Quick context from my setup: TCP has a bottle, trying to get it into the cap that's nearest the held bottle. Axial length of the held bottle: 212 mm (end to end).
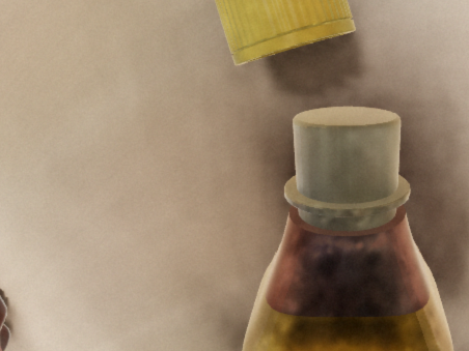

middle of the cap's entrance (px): (295, 46)
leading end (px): (346, 114)
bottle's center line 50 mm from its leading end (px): (347, 286)
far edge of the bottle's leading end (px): (342, 105)
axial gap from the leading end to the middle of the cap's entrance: 19.4 mm
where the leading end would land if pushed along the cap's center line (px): (324, 37)

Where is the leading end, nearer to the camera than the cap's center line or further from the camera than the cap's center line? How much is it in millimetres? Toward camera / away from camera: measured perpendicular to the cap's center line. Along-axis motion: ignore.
Unclear from this view: probably between 17.0 mm nearer and 8.0 mm further. I'd look again from closer, or from another side.

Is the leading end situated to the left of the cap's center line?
no

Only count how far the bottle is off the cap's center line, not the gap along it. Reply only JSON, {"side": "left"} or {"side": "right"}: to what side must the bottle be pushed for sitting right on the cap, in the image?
{"side": "left"}

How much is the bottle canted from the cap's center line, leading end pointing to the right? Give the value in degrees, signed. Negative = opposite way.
14

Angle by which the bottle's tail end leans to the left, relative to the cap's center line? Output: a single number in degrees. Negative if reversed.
14

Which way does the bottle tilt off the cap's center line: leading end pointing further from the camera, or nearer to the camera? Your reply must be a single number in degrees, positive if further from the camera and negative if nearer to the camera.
-2

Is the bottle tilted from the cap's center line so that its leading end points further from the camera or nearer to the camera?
nearer
